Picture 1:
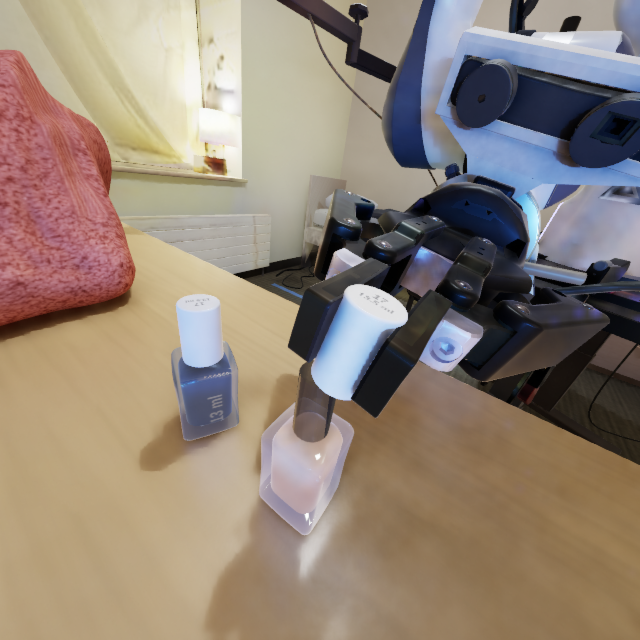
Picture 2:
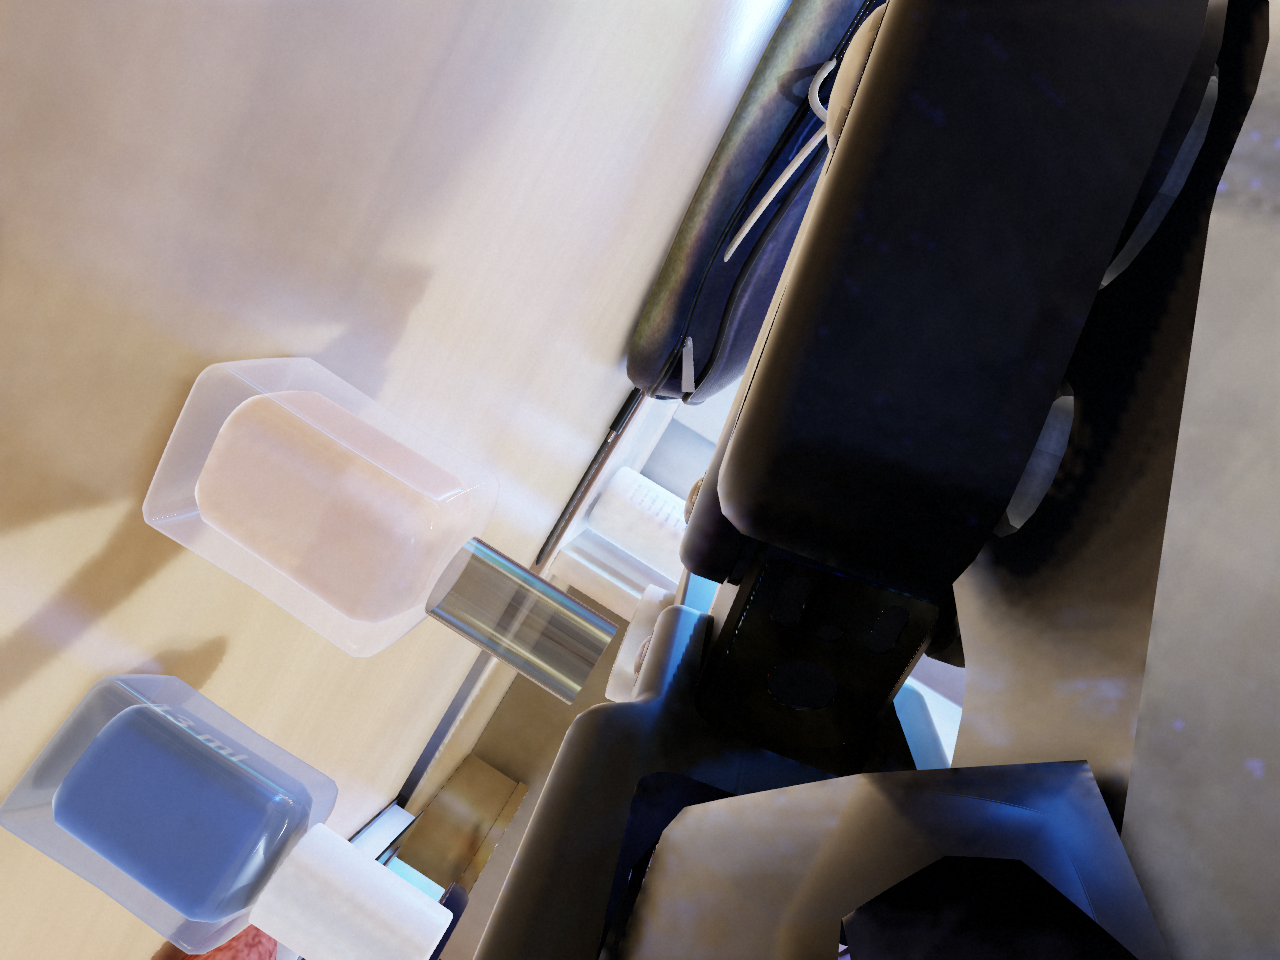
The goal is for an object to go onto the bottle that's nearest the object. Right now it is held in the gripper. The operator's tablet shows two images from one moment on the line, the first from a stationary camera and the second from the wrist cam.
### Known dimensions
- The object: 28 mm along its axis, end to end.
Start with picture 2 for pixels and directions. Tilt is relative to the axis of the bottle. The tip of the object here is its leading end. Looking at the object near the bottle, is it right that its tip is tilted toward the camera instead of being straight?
No
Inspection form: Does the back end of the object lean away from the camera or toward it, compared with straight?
The back end leans 6° toward the camera.
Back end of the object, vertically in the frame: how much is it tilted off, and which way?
10°, up
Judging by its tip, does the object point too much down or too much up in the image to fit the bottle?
down
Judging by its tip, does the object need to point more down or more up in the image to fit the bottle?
up
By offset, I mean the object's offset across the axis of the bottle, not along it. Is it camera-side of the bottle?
Yes.
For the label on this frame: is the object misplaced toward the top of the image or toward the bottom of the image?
Top
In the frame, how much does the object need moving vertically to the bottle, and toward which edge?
5.5 mm, toward the bottom edge
